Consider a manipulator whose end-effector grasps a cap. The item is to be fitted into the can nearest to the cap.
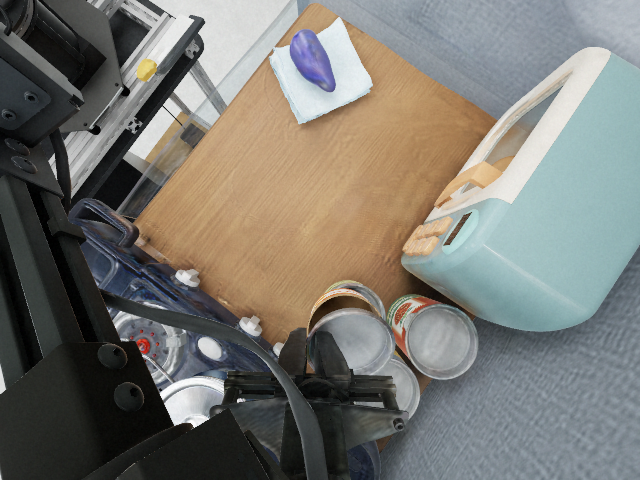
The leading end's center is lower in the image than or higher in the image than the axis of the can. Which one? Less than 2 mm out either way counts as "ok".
ok
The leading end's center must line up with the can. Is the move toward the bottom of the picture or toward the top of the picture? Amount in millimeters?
0 mm
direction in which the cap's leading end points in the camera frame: [-0.06, -0.38, 0.92]
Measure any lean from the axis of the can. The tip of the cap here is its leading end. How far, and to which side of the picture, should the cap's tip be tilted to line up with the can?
4.5° to the right
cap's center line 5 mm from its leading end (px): (349, 345)
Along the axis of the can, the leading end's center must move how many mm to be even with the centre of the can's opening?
Can't tell exactly from nearly end-on: roughly 0 to 25 mm. A side view would help.
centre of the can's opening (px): (346, 333)
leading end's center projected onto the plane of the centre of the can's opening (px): (347, 334)
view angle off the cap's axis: 43.0 degrees
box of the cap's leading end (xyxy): [309, 307, 387, 369]
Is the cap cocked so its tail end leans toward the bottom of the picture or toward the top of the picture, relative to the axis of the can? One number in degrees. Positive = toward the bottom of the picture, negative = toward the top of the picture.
26.6
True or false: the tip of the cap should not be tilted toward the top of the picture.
True
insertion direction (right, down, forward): [0.02, 0.08, 1.00]
